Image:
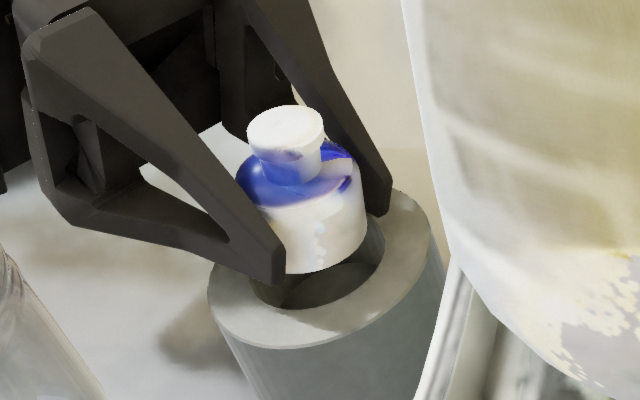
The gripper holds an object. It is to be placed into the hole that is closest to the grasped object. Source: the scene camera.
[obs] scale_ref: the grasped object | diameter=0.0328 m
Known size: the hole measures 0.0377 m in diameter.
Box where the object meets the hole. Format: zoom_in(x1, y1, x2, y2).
zoom_in(160, 80, 430, 350)
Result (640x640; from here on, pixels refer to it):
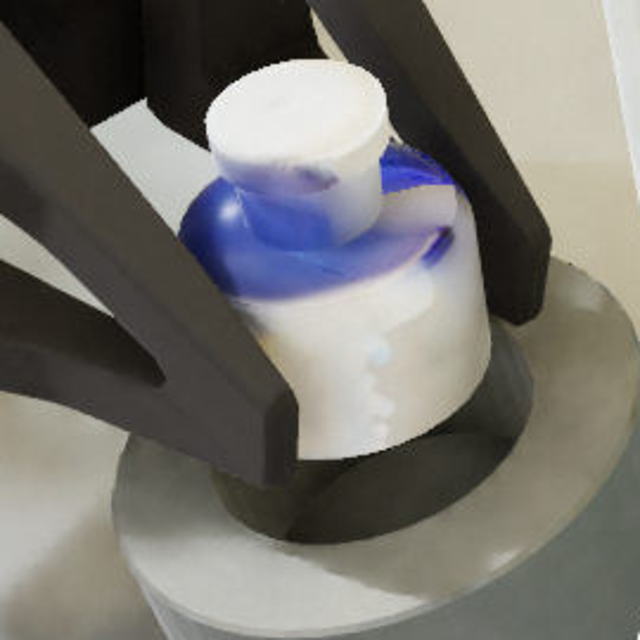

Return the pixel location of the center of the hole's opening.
[370, 421]

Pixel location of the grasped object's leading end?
[343, 358]

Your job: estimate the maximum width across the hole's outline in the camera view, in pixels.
338

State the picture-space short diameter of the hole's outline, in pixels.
212

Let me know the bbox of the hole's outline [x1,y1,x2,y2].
[211, 308, 533, 544]

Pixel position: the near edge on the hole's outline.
[416, 525]

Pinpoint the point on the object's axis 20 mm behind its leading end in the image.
[312, 213]

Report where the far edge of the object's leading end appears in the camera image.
[306, 274]

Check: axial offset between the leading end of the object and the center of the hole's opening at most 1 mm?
no

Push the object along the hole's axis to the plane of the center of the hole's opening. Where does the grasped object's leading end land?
[370, 420]
